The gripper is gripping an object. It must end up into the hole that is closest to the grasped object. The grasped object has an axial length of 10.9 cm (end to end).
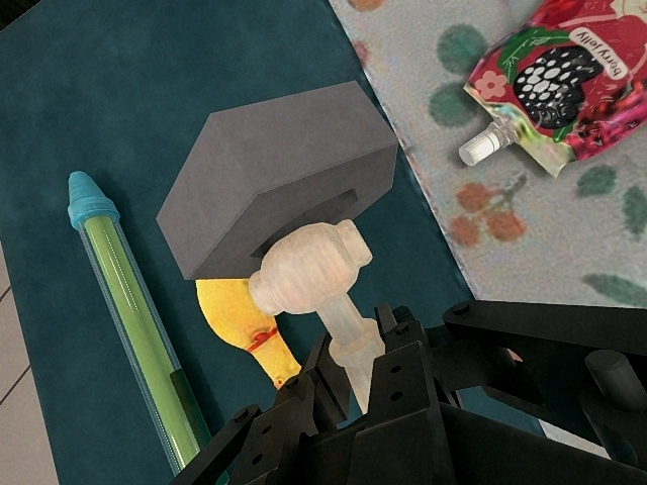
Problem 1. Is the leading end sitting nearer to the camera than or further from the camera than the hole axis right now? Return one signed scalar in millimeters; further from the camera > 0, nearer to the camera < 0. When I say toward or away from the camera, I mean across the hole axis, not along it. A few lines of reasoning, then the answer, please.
Leading end at x=289, y=234, hole at x=306, y=226
Gap along the axis ≈ 2.9 mm
Pushed straight in, it lands at x=285, y=228
Its miss has a component of 9.2 px nearer to the camera
Scale that way ≈ 0.7 px/mm
Offset = 9.2 / 0.7 = 13.1 mm
Answer: -13.1

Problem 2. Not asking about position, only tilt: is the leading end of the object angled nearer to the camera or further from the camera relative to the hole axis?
nearer
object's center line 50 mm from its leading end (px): x=353, y=336
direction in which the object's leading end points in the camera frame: [-0.51, -0.84, -0.17]
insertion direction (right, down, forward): [-0.51, -0.84, 0.20]
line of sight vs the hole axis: 74 deg
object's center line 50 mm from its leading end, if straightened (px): x=358, y=353
